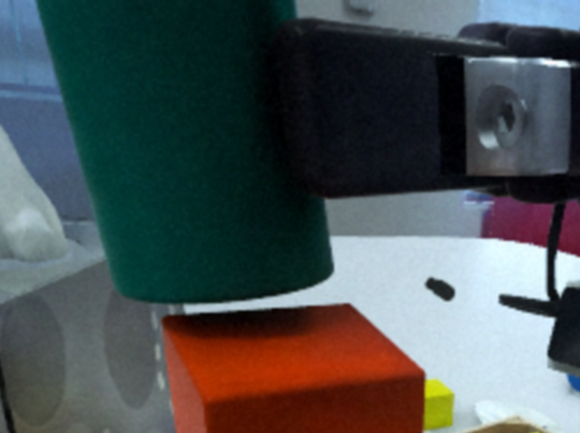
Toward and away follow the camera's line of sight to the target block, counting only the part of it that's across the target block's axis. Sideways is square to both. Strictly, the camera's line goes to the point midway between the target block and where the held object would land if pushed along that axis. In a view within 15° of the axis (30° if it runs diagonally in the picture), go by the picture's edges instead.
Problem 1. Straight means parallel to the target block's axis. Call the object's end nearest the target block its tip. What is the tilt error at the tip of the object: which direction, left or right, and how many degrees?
Right, 7°
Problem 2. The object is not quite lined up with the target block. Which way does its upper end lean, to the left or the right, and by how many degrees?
To the left, 7°
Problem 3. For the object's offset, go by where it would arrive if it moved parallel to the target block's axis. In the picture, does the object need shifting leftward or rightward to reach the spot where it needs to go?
It needs shifting rightward.
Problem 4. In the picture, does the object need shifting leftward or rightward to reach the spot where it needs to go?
It needs shifting rightward.
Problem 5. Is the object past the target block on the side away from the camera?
Yes
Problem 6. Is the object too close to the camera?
No.
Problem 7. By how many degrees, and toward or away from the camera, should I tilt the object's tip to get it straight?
6 degrees, away from the camera.
